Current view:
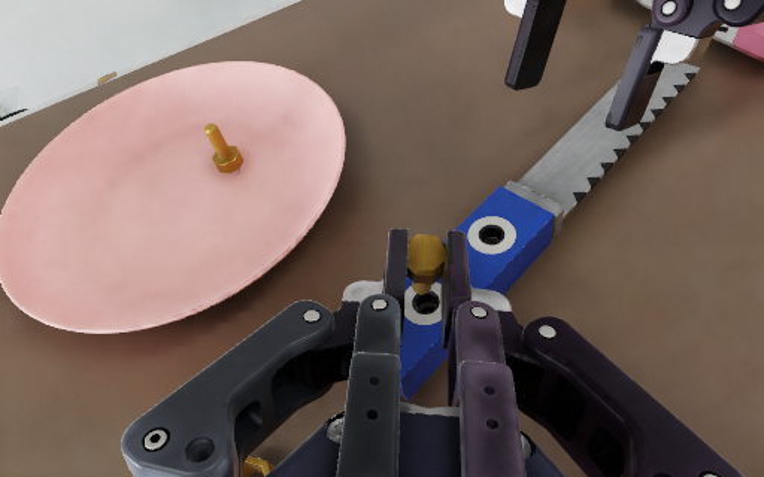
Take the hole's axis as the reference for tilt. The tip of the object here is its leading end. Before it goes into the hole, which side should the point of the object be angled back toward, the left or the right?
It should be angled back toward the right.
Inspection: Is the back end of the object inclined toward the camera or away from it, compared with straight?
The back end is inclined 10° toward the camera.
